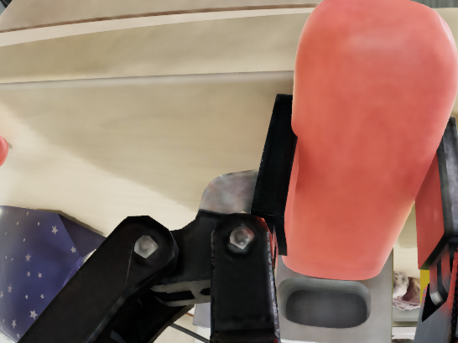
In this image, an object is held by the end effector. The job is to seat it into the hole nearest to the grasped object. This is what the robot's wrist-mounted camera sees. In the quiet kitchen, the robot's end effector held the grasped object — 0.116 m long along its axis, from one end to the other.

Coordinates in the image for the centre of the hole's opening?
(322,303)

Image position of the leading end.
(332,255)

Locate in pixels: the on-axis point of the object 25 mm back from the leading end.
(339,229)

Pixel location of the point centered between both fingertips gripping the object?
(362,126)

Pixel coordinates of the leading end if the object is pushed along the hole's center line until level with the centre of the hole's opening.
(333,265)

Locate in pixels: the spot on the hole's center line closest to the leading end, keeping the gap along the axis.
(320,296)

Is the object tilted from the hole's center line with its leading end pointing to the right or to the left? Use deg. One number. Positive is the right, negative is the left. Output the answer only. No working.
-7

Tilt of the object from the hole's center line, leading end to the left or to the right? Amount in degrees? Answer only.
7° left

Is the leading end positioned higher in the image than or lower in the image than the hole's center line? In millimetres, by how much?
17.8 mm higher

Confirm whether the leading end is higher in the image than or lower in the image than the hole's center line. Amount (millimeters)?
17.8 mm higher

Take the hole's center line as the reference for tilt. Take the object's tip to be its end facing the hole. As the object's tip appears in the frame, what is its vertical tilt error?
Tip tilted down

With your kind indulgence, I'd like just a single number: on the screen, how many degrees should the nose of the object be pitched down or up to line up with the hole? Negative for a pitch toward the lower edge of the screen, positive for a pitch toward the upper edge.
+8°

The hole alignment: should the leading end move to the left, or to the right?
left

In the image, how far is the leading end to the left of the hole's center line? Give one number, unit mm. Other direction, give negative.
-4.6
